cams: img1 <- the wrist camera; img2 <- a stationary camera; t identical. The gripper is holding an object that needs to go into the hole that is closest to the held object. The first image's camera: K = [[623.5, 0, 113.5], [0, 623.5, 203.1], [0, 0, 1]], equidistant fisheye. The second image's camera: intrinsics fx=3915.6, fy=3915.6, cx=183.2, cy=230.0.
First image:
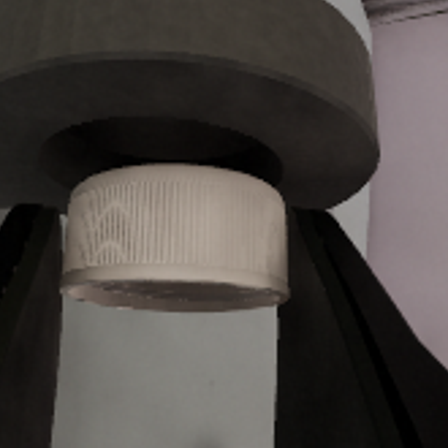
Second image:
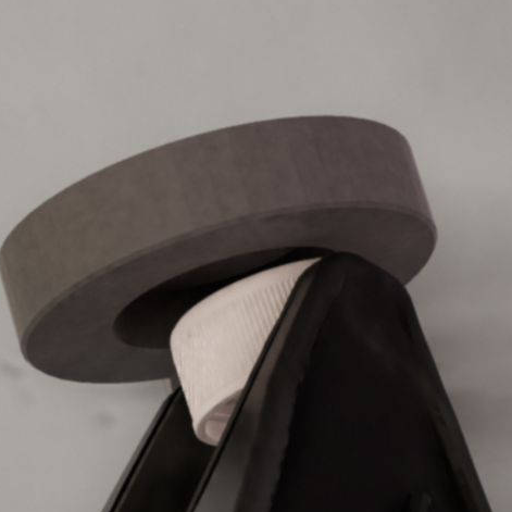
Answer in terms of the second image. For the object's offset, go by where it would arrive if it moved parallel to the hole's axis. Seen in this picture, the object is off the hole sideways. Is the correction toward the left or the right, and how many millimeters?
Toward the left, 5.1 mm
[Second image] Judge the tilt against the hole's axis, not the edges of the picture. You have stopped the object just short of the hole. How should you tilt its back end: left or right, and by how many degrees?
Left, 2°
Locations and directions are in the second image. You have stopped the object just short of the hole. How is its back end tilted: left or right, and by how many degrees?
Right, 2°
